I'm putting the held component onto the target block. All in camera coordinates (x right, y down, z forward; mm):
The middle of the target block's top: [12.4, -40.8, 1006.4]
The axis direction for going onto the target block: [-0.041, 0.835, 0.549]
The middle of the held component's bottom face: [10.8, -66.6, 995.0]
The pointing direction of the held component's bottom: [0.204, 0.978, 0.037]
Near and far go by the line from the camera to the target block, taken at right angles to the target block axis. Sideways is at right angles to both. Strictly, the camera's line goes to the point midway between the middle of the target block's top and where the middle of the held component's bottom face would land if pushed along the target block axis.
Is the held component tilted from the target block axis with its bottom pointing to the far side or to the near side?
Near side
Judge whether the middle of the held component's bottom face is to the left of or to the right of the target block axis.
Left
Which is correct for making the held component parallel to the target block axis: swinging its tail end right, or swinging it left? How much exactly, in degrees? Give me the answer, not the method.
15° right
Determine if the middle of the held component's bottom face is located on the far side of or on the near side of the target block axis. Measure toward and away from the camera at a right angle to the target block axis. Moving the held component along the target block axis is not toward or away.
Far side
